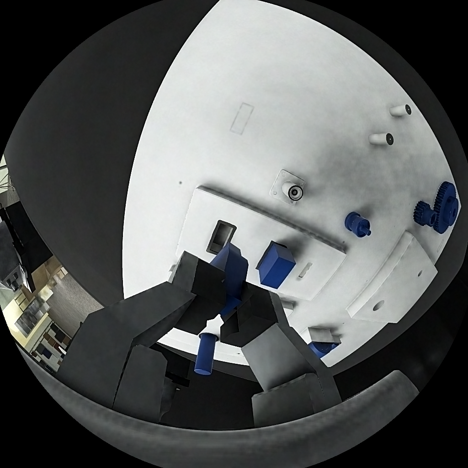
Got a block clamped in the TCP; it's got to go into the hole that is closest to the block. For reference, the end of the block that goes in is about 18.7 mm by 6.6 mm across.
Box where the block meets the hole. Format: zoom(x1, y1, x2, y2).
zoom(170, 190, 270, 290)
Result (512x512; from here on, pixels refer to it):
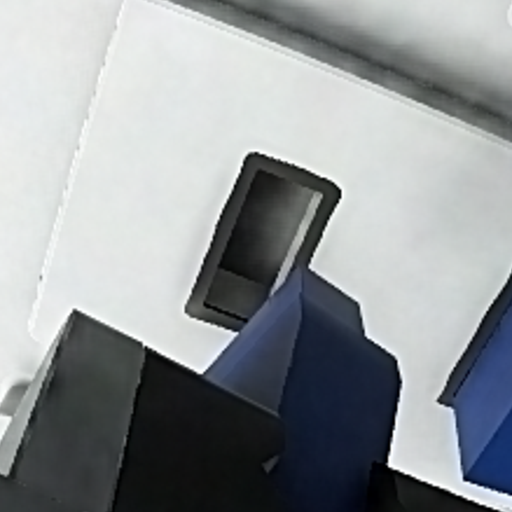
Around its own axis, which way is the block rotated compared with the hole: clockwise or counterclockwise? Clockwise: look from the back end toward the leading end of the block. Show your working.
Across its leading end, its midline runs from (234, 337) to (293, 374)
Matched to the hole, that would run from (229, 345) to (298, 367)
So it's rolled about 17° clockwise
Answer: clockwise
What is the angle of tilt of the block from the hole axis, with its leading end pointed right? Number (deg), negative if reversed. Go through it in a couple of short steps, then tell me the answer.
Leading end at (264, 356)
10 mm back along its center line: (264, 424)
If it were straight, that would be at (251, 425)
The difference has a component of 12.5 px right
At about 12.56 px/mm, that's 12.5 / 12.56 = 1.0 mm
Its back end leans asin(1.0 / 10) = 6° that way, so its leading end points left
Answer: -6
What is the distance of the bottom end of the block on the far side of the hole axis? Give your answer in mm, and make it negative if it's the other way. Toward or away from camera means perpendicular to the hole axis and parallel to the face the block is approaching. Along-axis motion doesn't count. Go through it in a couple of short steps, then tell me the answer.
Leading end at (264, 356), hole at (260, 252)
Gap along the axis ≈ 28.9 mm
Pushed straight in, it lands at (290, 220)
Its miss has a component of 37.6 px closer to the camera
Scale that way ≈ 7.44 px/mm
Offset = 37.6 / 7.44 = 5.1 mm
Answer: -5.1
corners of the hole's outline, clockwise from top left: (257, 167), (325, 194), (264, 329), (201, 305)
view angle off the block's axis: 33°
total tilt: 6°
